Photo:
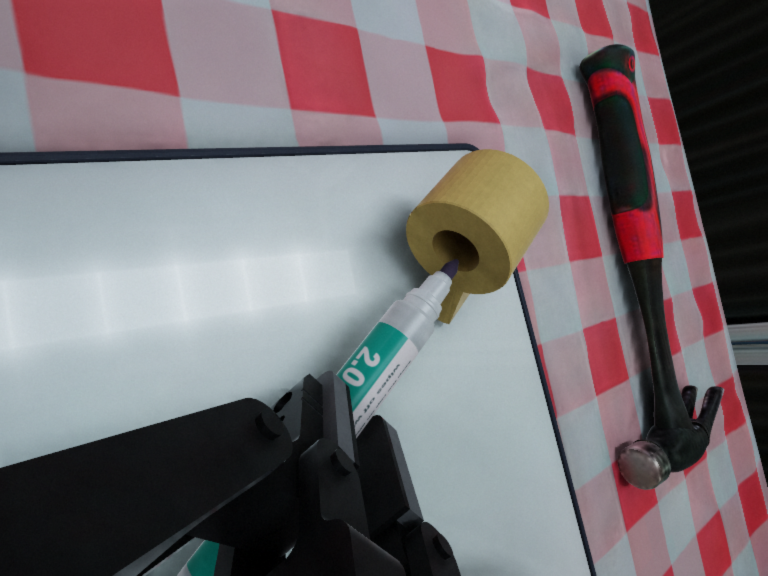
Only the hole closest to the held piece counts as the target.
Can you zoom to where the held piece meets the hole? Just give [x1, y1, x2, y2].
[310, 110, 530, 330]
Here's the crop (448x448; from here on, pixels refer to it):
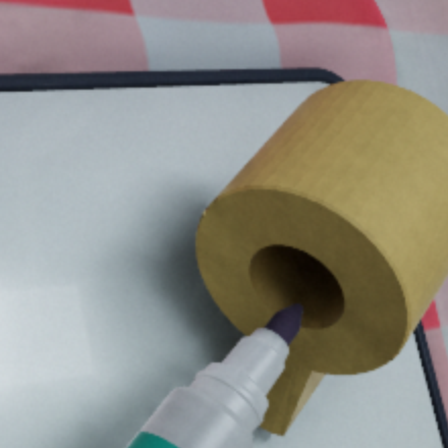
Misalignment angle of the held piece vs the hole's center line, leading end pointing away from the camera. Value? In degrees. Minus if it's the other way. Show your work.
Leading end at (299, 305)
30 mm back along its center line: (199, 437)
If it were straight, that would be at (208, 427)
The difference has a component of 15.1 px further from the camera
At about 3.08 px/mm, that's 15.1 / 3.08 = 4.9 mm
Its back end leans asin(4.9 / 30) = 9° that way, so its leading end points nearer to the camera
Final answer: -9
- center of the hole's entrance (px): (295, 288)
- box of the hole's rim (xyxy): [249, 244, 344, 328]
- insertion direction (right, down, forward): [0.55, -0.66, 0.51]
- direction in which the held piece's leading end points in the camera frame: [0.59, -0.72, 0.36]
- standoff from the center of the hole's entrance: 2.4 mm
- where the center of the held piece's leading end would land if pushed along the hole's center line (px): (306, 296)
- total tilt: 9 degrees
